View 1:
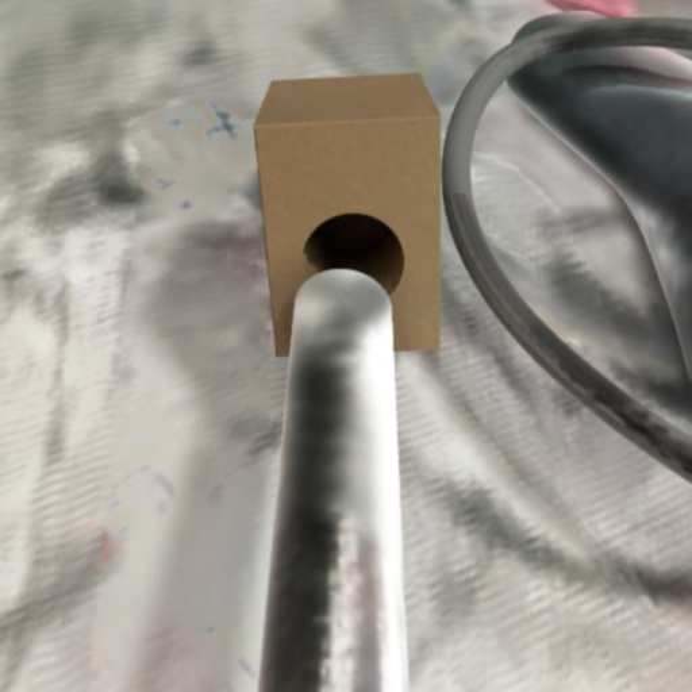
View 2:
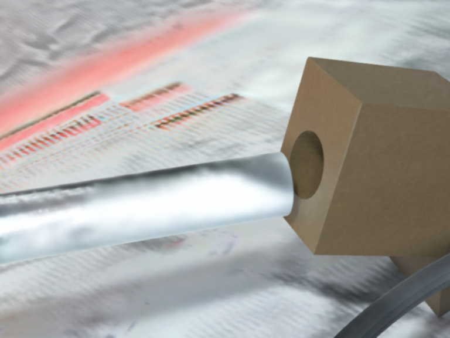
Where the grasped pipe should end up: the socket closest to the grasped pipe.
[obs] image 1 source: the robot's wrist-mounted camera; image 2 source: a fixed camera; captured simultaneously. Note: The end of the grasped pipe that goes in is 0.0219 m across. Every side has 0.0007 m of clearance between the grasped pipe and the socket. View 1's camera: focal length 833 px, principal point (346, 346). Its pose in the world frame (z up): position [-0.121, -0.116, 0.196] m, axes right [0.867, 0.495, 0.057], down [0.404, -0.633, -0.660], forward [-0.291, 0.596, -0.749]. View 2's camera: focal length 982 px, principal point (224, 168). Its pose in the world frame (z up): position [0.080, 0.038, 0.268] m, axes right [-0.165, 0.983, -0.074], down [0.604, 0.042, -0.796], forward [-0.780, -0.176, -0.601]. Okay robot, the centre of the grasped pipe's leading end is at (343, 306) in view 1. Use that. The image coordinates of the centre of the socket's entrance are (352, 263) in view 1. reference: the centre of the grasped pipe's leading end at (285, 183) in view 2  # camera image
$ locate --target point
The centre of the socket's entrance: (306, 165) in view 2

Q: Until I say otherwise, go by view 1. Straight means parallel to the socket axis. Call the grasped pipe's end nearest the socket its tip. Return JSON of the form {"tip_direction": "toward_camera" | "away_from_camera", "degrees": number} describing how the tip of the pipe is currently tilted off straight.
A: {"tip_direction": "toward_camera", "degrees": 14}
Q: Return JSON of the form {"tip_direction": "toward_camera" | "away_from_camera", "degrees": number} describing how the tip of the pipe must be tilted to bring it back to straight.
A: {"tip_direction": "away_from_camera", "degrees": 14}
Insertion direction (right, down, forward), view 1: [-0.01, -0.46, 0.89]
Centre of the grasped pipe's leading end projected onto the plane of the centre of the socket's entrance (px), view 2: (295, 183)
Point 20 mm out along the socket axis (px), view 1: (354, 300)
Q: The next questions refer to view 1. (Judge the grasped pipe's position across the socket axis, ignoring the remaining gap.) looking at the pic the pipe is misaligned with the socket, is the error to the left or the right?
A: to the left
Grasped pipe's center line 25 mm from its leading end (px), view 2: (215, 194)
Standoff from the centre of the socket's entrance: 0.41 cm
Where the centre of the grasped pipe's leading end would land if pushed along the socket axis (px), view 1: (342, 299)
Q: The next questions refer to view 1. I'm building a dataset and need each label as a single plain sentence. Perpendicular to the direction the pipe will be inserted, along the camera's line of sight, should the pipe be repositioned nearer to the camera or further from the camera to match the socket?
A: It should be repositioned nearer to the camera.
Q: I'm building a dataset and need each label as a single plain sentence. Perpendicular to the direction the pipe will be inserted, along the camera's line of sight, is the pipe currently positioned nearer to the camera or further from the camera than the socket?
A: It is positioned further from the camera.
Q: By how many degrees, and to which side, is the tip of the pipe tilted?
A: 2° to the right
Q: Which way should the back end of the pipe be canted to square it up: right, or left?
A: It should be canted right.
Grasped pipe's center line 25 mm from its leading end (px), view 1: (340, 383)
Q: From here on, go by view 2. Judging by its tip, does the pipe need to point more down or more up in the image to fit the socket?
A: down
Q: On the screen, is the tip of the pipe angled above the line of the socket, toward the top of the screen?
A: Yes
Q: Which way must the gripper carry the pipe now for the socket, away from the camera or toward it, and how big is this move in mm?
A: Toward the camera, 6.1 mm.
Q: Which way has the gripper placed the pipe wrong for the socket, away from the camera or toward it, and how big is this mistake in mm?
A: Away from the camera, 6.1 mm.
